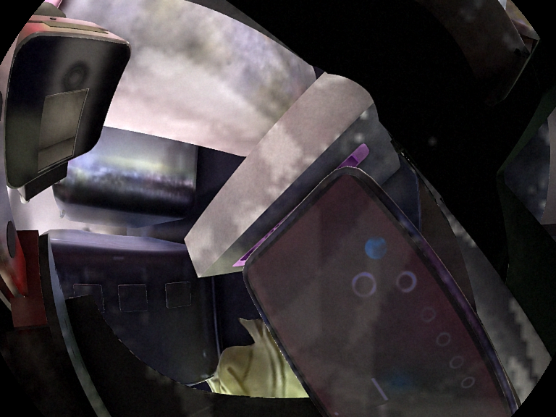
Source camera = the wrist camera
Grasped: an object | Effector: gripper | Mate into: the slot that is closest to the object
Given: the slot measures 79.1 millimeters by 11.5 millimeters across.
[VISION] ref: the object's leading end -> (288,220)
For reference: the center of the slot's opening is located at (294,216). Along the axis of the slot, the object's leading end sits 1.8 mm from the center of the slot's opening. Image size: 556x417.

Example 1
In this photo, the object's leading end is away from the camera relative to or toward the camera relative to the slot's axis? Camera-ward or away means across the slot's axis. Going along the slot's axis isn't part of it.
Toward

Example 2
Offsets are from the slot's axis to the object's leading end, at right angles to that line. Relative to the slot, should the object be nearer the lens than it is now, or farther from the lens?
Farther
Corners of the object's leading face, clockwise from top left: (334,164), (343,171), (255,259), (241,260)

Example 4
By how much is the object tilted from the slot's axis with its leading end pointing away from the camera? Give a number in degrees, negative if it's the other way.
+4
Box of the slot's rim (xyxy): [238, 153, 360, 261]
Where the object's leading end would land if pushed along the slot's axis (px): (286,217)
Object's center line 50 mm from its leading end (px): (351,316)
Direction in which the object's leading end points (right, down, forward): [-0.47, -0.73, 0.49]
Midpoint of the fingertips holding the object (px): (389,369)
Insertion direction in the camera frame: [-0.48, -0.76, 0.43]
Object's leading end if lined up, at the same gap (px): (296,219)

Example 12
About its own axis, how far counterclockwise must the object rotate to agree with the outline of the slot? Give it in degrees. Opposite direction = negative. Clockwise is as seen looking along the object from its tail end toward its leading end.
-1
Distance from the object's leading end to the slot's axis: 5.5 mm
